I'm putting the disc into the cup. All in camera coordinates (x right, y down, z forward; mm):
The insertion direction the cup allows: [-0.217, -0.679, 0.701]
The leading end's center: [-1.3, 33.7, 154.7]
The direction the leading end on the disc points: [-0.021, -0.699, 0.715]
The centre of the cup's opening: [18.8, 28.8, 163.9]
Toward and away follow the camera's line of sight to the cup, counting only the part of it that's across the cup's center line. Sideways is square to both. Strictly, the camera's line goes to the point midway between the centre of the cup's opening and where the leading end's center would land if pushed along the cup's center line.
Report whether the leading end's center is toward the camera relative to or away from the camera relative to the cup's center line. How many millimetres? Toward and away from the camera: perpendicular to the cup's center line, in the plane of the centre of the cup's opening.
7.4 mm toward

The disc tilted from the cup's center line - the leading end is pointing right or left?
right

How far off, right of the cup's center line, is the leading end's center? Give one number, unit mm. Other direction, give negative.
-20.7
